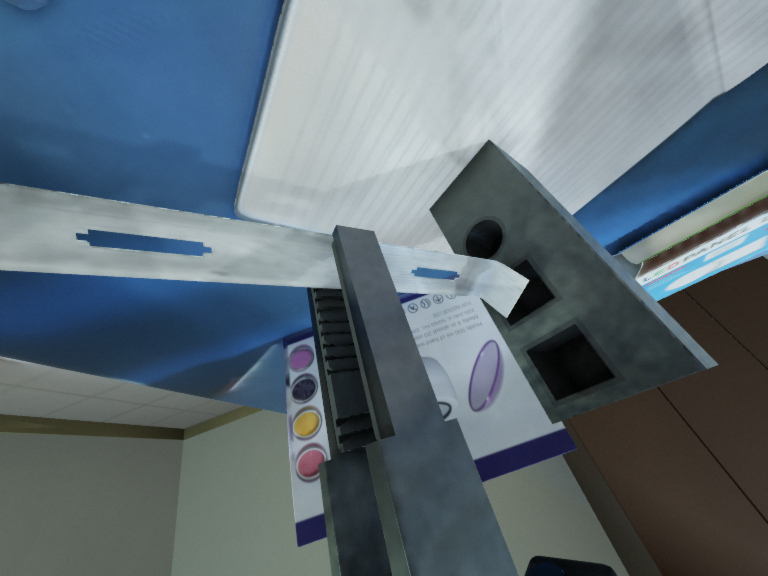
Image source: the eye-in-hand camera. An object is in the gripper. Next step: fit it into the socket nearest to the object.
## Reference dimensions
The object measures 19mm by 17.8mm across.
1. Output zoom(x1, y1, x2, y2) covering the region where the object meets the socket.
zoom(340, 160, 600, 420)
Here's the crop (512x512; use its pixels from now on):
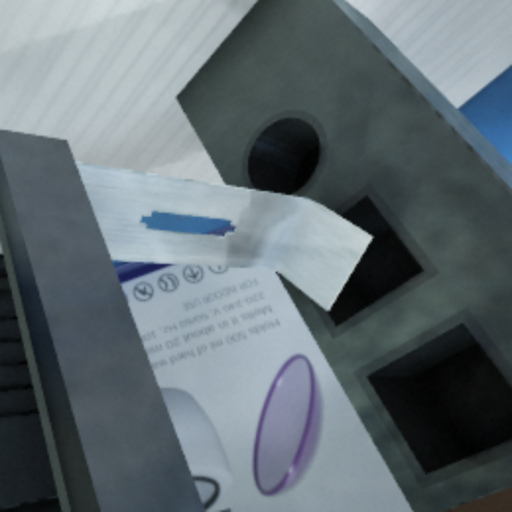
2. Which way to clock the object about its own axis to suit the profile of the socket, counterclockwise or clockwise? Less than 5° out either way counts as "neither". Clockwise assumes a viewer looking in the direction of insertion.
clockwise
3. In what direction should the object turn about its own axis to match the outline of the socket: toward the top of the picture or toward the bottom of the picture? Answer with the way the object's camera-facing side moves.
down
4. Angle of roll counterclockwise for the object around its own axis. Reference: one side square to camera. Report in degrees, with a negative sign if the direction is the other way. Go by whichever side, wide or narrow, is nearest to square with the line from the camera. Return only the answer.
-27
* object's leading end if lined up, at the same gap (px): (323, 254)
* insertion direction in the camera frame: [0.79, 0.13, 0.60]
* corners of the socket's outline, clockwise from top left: (291, 253), (367, 194), (424, 270), (336, 326)
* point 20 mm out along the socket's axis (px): (305, 249)
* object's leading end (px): (320, 253)
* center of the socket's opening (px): (351, 261)
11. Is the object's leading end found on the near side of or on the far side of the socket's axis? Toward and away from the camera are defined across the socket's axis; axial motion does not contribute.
far side
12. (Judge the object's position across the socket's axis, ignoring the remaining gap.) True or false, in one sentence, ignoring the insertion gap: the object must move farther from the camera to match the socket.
False, it must not move farther from the camera.
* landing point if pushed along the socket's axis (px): (348, 260)
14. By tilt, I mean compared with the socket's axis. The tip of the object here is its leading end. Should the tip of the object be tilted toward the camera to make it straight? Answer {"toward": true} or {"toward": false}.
{"toward": false}
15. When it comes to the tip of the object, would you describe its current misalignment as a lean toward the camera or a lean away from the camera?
Toward
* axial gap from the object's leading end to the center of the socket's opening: 12.8 mm
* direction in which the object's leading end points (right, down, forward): [0.86, 0.05, 0.52]
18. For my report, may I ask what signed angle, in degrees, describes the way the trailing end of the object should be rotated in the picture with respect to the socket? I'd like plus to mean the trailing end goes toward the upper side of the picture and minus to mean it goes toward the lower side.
+6°
